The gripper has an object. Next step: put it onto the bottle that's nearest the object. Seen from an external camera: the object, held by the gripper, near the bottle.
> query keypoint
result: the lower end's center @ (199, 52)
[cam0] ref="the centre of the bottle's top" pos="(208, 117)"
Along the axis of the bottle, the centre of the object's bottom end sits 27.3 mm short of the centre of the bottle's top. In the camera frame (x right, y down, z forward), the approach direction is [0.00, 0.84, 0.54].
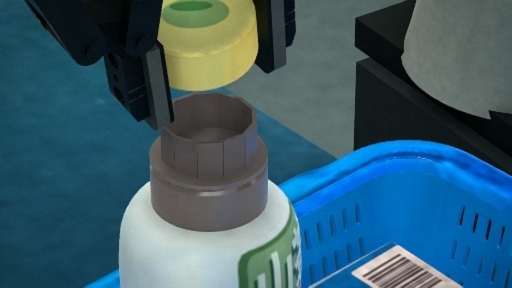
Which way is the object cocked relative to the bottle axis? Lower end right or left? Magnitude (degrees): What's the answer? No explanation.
3.8 degrees right
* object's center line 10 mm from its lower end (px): (197, 30)

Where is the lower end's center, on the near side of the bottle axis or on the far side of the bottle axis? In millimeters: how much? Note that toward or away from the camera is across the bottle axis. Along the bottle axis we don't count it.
2.0 mm to the near side

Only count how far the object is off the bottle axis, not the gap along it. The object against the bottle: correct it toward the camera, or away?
away

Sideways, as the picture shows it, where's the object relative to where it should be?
Too far left
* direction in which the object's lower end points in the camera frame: [0.06, 0.70, 0.71]

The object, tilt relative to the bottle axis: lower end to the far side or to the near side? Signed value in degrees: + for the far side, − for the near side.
12.2

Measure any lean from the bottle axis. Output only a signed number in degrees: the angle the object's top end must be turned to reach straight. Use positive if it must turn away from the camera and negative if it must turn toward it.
12.2
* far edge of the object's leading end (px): (198, 13)
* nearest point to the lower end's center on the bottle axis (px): (207, 49)
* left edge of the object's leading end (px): (140, 56)
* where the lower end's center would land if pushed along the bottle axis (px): (200, 120)
